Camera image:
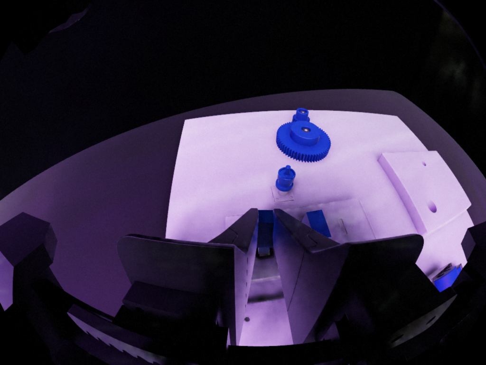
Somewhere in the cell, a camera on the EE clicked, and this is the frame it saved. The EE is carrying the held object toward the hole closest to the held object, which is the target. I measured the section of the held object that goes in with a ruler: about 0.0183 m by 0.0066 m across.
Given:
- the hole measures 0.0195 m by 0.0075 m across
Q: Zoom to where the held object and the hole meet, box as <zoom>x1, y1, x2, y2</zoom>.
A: <zoom>210, 190, 310, 290</zoom>
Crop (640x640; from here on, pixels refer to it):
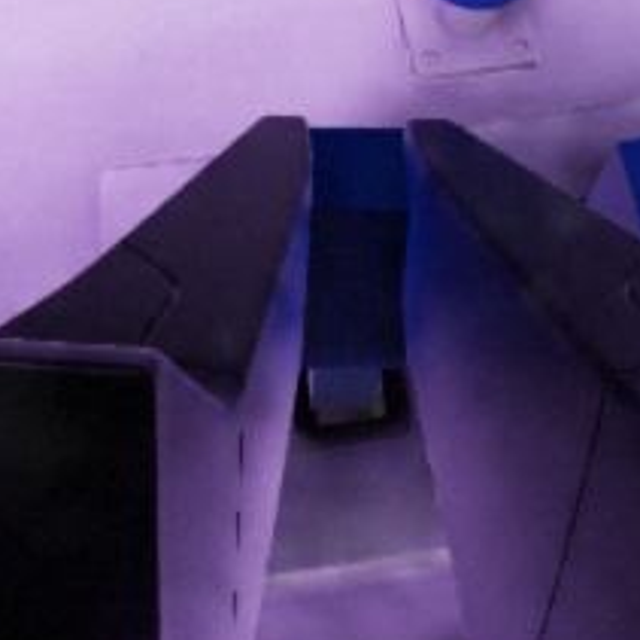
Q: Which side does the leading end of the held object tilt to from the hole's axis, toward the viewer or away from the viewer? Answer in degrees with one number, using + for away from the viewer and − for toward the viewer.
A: -14
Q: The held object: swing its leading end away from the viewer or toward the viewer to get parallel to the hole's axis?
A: Away
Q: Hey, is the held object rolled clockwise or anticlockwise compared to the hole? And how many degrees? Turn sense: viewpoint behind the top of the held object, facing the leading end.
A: 8° clockwise
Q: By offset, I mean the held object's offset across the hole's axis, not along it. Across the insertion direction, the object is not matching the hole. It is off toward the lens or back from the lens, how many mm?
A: Toward the lens, 2 mm.
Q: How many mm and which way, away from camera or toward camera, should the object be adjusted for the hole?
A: 2 mm away from the camera.
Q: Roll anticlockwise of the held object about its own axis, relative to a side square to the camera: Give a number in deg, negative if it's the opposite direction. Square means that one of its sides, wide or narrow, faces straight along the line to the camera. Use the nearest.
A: 8
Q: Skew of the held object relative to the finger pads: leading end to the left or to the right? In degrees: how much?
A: 0°
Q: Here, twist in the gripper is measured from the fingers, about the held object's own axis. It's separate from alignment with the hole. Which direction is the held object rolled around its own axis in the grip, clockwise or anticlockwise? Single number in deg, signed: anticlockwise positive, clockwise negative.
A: 1
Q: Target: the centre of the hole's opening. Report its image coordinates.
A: (338, 337)
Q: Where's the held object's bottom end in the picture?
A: (339, 334)
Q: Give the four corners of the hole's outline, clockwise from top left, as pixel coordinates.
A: (291, 261), (357, 253), (387, 416), (317, 426)
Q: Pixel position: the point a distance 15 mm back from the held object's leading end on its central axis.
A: (350, 245)
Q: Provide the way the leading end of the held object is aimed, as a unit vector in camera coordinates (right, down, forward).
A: [0.01, 0.79, 0.61]
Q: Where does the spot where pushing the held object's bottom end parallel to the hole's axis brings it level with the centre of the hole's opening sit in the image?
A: (335, 354)
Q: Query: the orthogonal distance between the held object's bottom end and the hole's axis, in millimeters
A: 2
